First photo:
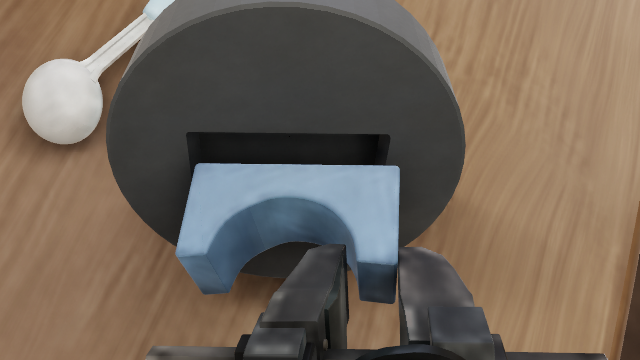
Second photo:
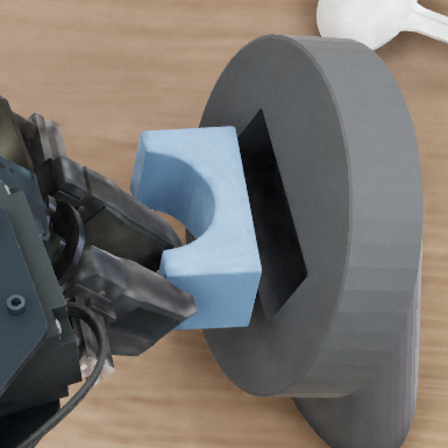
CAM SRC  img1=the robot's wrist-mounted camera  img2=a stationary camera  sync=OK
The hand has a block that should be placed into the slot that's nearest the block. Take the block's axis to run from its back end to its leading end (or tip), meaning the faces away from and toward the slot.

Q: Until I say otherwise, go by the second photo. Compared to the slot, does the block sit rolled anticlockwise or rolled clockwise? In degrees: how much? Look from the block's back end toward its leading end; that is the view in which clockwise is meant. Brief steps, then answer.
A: Across its leading end, its midline runs from (228, 152) to (256, 301)
Matched to the slot, that would run from (230, 143) to (253, 309)
So it's rolled about 8° anticlockwise
=> Anticlockwise, 8°
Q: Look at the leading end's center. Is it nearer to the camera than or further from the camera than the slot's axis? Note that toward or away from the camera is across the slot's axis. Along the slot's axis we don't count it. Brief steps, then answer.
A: The second photo: leading end at (242, 225), slot at (264, 215)
The first photo: leading end at (300, 189), slot at (287, 171)
Let g be the gap along the axis, d the offset away from the second photo's camera, and s the offset downward in the second photo
s ≈ 3.5 mm
In the second photo it looks 6.9 mm out along the axis: 0.89 g + 0.46 d = 6.9
In the first photo it looks 4.3 mm across the axis (right is positive): -0.51 d + 0.86 s = 4.3
Solving: g = 9.1 mm, d = -2.5 mm
=> Nearer
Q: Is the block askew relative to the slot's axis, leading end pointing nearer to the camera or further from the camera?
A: Nearer
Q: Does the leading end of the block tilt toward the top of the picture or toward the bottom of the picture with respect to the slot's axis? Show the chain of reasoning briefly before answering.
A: Leading end at (242, 225)
20 mm back along its center line: (180, 226)
If it were straight, that would be at (186, 223)
The difference has a component of 2.7 px toward the bottom of the picture
At about 3.16 px/mm, that's 2.7 / 3.16 = 0.9 mm
Its back end leans asin(0.9 / 20) = 3° that way, so its leading end points toward the top of the picture
=> Up
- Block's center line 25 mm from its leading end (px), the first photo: (289, 261)
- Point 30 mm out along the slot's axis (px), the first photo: (284, 239)
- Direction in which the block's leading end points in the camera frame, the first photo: [0.11, -0.83, 0.55]
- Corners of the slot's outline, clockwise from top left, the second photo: (260, 104), (308, 274), (267, 327), (222, 158)
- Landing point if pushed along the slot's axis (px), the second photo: (267, 226)
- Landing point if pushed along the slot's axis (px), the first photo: (300, 170)
